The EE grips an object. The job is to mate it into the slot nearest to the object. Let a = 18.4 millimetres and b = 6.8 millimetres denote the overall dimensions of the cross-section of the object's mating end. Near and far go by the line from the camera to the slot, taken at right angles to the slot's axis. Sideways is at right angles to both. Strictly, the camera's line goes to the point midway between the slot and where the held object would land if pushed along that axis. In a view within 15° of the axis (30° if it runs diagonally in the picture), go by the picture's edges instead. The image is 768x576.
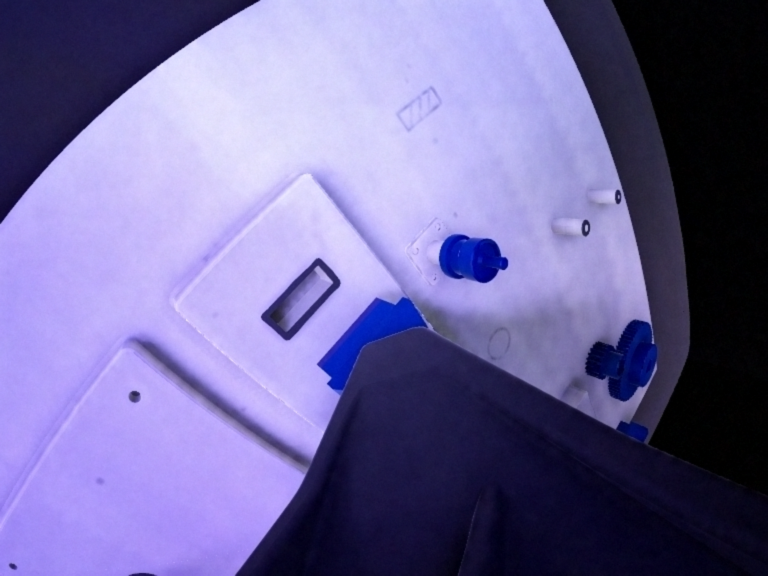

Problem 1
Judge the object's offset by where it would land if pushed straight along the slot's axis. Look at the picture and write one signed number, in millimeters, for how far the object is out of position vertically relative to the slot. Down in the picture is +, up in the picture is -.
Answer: +1.6 mm

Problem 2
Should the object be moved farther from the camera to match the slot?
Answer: No
